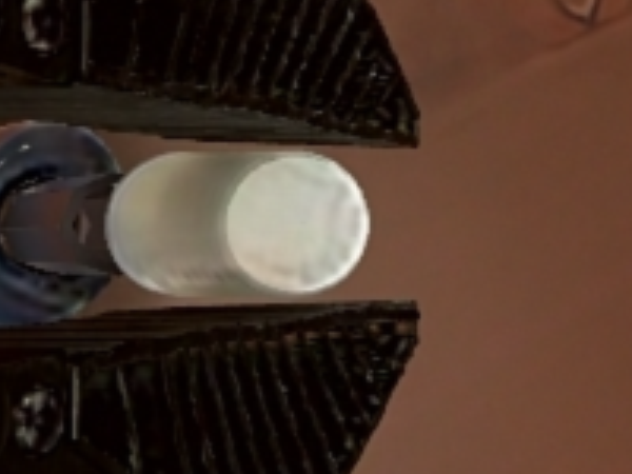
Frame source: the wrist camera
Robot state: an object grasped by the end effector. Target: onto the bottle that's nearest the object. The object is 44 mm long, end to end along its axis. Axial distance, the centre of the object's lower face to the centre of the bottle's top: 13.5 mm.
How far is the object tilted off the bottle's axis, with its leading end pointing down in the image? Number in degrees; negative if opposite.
-1
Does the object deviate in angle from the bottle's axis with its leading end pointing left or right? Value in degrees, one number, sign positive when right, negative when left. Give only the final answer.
0
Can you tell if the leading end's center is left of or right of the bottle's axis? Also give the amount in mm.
4.3 mm right
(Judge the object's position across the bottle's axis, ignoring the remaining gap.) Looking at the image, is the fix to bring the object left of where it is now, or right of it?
The fix is to bring it left.
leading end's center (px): (183, 223)
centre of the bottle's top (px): (118, 224)
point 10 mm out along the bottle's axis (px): (137, 223)
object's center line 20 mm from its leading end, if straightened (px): (232, 222)
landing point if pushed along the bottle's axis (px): (155, 224)
